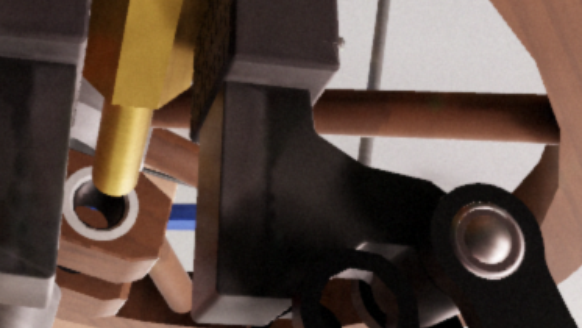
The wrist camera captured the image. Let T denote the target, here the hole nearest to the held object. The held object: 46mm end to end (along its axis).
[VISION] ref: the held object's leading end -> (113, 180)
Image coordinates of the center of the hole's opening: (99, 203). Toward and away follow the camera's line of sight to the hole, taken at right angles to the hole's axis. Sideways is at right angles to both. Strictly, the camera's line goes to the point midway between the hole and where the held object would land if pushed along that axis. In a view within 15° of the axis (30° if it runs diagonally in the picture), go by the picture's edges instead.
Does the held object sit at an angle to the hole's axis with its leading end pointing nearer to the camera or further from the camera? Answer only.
nearer
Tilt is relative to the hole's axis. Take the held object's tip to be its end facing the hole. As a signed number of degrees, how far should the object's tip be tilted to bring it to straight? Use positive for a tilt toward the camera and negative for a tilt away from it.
-5°
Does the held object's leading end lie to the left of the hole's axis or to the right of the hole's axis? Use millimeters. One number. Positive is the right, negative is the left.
+0.3
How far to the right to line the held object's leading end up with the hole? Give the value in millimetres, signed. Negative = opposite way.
-0.3
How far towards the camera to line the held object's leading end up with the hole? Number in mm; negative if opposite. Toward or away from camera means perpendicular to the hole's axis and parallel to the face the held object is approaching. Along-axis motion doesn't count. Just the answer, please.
-0.3
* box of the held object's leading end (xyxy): [90, 160, 136, 200]
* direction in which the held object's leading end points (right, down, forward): [-0.13, 0.64, 0.76]
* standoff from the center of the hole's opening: 7.2 mm
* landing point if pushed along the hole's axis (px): (100, 206)
